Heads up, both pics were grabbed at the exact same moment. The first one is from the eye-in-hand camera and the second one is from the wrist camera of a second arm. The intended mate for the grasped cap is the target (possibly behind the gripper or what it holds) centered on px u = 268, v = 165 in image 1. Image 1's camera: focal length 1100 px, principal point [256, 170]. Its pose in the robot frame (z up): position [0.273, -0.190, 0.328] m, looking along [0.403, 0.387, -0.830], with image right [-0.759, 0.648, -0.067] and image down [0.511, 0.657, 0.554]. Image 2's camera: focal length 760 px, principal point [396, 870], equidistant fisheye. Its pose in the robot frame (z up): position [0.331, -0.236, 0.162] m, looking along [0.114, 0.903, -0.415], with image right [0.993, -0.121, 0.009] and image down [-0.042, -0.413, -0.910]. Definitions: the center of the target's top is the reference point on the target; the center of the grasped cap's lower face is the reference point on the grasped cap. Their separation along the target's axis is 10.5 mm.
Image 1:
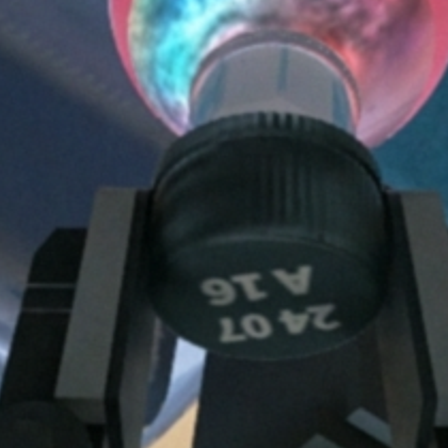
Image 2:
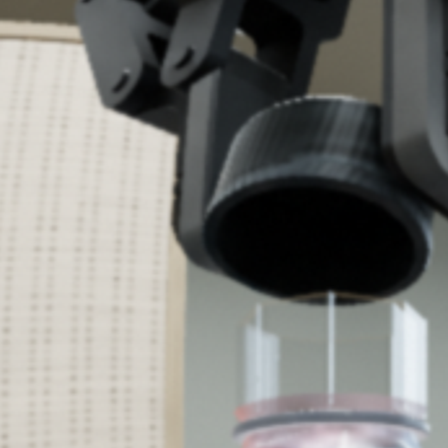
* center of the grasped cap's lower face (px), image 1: [267, 187]
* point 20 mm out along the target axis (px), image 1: [259, 250]
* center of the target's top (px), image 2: [331, 319]
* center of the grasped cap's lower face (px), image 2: [314, 248]
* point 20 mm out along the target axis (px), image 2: [333, 198]
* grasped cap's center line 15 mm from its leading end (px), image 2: [331, 176]
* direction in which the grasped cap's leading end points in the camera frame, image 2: [-0.12, 0.98, 0.14]
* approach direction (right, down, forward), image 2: [-0.01, 0.91, 0.41]
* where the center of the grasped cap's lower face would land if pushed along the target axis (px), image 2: [313, 315]
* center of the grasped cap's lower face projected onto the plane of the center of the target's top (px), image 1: [271, 145]

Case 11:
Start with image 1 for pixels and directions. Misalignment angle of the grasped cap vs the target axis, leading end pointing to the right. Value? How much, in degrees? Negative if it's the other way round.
-5

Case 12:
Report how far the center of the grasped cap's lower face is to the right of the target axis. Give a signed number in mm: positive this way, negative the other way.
0.1

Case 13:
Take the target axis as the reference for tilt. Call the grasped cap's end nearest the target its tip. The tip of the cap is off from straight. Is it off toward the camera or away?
toward

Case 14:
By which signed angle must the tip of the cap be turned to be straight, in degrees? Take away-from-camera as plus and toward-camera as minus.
+17°

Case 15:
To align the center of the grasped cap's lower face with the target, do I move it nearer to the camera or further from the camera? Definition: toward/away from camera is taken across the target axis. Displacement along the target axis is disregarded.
further

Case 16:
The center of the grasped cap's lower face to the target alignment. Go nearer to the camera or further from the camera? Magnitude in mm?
further, 3.4 mm

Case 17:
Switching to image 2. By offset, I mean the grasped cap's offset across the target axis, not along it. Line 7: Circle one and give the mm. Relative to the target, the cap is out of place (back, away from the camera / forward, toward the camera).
Forward, toward the camera, 2.4 mm

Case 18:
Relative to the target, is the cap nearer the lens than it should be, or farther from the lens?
Nearer

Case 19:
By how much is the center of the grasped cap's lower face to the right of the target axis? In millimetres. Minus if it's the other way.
-2.4

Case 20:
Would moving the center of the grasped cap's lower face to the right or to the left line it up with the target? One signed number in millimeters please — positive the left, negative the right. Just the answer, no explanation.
-2.4
